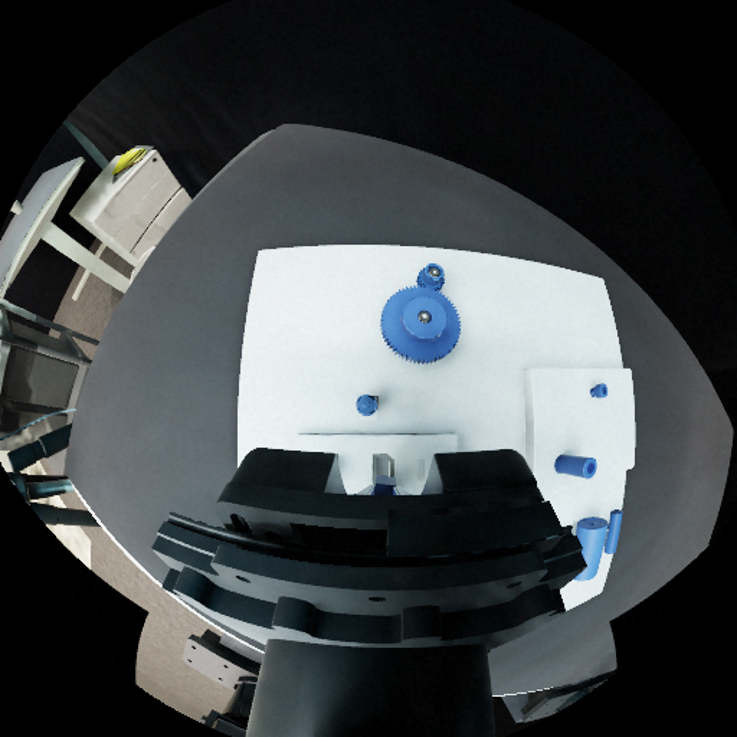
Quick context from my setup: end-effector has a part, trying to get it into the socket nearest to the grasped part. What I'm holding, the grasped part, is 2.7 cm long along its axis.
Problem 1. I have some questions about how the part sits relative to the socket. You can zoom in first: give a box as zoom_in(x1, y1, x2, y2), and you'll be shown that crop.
zoom_in(310, 400, 460, 550)
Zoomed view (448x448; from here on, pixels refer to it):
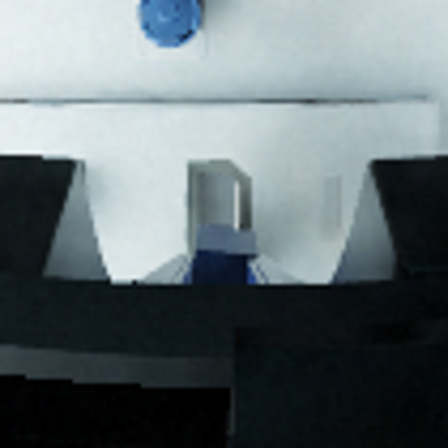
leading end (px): [220, 260]
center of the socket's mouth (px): [218, 209]
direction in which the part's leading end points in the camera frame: [0.06, 0.12, 0.99]

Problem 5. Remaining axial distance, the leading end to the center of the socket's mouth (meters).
Hard to tell from nearly end-on: probably 0.0040 to 0.0240 m. A side view would help.
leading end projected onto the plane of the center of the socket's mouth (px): [217, 248]

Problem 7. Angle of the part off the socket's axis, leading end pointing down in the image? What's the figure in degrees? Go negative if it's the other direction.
-4

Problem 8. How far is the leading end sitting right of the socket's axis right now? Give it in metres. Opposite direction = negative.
-0.0003

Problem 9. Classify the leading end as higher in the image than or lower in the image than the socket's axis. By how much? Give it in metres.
lower, 0.0095 m

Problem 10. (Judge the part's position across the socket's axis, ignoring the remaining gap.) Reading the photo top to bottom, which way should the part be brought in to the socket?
Toward the top
